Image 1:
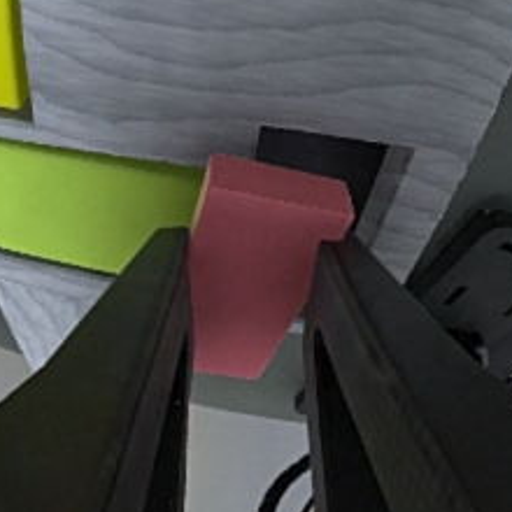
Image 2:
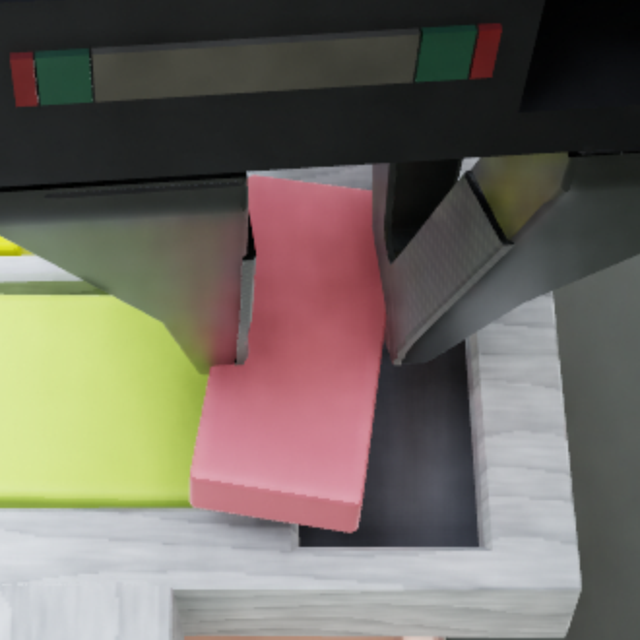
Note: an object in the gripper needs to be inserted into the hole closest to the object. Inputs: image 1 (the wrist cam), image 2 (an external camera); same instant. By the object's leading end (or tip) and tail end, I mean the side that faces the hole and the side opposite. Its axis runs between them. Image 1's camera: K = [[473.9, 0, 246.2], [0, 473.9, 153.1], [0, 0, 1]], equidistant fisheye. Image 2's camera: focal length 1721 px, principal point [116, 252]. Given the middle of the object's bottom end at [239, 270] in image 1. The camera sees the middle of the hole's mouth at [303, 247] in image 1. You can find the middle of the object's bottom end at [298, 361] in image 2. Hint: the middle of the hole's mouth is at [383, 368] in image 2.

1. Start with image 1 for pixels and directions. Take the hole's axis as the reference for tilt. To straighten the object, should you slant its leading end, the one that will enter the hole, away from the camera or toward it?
toward
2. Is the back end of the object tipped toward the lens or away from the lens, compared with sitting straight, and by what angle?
Toward the lens, 4°
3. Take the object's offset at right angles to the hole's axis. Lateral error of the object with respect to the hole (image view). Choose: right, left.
Left
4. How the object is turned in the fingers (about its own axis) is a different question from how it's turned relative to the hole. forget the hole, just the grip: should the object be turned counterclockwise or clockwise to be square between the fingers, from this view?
counterclockwise
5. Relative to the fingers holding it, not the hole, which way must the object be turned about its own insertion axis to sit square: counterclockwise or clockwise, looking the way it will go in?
Counterclockwise
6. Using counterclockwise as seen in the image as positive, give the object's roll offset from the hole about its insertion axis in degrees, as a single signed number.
-8
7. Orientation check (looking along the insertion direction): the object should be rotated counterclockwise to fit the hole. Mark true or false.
True
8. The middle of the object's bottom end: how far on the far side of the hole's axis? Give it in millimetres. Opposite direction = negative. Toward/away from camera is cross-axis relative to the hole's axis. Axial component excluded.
0
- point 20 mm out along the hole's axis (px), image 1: [305, 353]
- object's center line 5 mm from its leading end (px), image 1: [239, 294]
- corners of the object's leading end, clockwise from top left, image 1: [211, 149], [347, 179], [257, 348], [160, 333]
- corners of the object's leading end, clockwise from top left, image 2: [246, 207], [396, 228], [356, 536], [188, 509]
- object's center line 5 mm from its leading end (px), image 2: [300, 338]
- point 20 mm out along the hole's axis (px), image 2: [386, 286]
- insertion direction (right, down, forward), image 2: [0.11, 0.51, 0.85]
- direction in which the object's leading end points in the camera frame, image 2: [0.04, 0.58, 0.82]
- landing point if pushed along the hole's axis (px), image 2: [299, 381]
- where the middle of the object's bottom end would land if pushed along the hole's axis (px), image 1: [241, 246]
